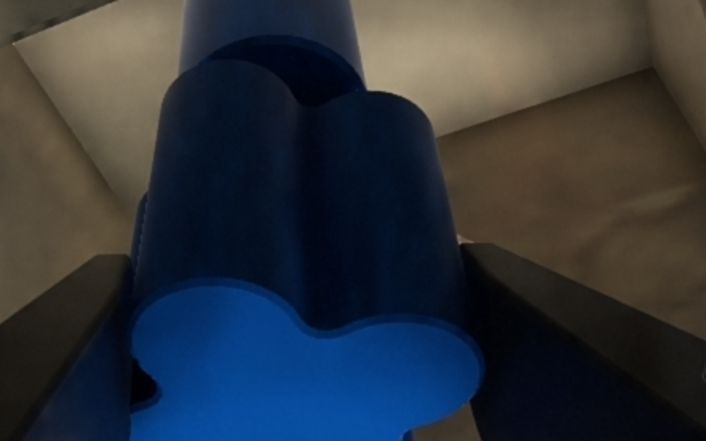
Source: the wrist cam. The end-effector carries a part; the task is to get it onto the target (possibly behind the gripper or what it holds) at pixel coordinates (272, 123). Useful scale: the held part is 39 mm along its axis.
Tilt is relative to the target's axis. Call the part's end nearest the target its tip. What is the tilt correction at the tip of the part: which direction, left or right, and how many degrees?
Left, 1.7°
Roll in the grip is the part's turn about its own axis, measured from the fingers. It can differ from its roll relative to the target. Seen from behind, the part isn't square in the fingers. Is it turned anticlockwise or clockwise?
clockwise
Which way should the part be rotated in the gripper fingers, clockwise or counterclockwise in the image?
Counterclockwise
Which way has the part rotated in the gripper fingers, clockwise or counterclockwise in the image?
Clockwise
